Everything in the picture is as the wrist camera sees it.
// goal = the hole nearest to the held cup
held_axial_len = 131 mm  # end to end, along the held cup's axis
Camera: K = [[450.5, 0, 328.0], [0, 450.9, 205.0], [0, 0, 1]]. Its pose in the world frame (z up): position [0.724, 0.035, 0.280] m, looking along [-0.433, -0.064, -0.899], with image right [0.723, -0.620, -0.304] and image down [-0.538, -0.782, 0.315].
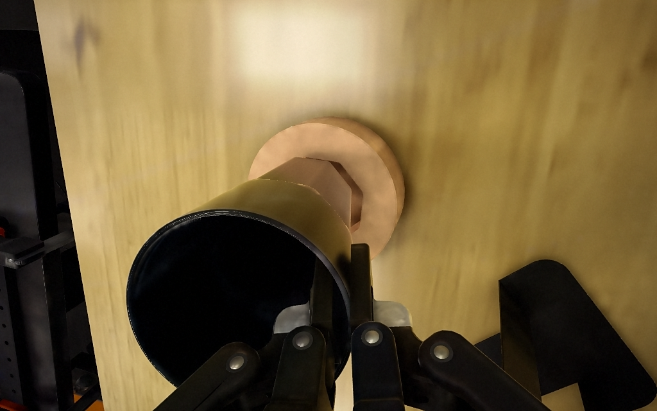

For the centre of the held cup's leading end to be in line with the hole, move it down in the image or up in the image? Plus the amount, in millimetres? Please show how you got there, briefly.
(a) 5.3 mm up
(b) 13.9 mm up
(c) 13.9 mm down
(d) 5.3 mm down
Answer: Leading end at (308, 198), hole at (318, 202)
Gap along the axis ≈ 9.2 mm
Pushed straight in, it lands at (313, 194)
Its miss has a component of 8.1 px up in the image
Scale that way ≈ 1.53 px/mm
Offset = 8.1 / 1.53 = 5.3 mm
Answer: d

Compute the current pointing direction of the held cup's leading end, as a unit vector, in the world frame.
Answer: [-0.13, 0.10, -0.99]

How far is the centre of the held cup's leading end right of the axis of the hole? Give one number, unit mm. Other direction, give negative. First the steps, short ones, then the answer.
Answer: Leading end at (308, 198), hole at (318, 202)
Gap along the axis ≈ 9.2 mm
Pushed straight in, it lands at (313, 194)
Its miss has a component of 4.4 px left
Scale that way ≈ 1.53 px/mm
Offset = 4.4 / 1.53 = 2.9 mm
Answer: -2.9

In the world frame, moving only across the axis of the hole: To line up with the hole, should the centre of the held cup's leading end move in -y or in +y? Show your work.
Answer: Move right ≈ 2.9 mm, along [0.76, -0.65, 0.00]
Move down in the image ≈ 5.3 mm, along [-0.65, -0.76, 0.00]
y: 2.9 × -0.65 + 5.3 × -0.76 = -5.9 mm
Answer: -y

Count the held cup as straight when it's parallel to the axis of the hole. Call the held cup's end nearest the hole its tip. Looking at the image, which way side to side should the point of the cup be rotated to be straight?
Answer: Right

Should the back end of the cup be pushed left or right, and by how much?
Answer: Left, 10°

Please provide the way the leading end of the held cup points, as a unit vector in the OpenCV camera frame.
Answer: [0.14, -0.32, 0.94]

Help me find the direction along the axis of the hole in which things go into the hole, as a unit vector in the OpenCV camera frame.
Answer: [0.30, -0.31, 0.90]

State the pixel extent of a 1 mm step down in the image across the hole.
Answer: 1.5

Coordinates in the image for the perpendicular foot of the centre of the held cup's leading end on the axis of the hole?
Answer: (313, 207)
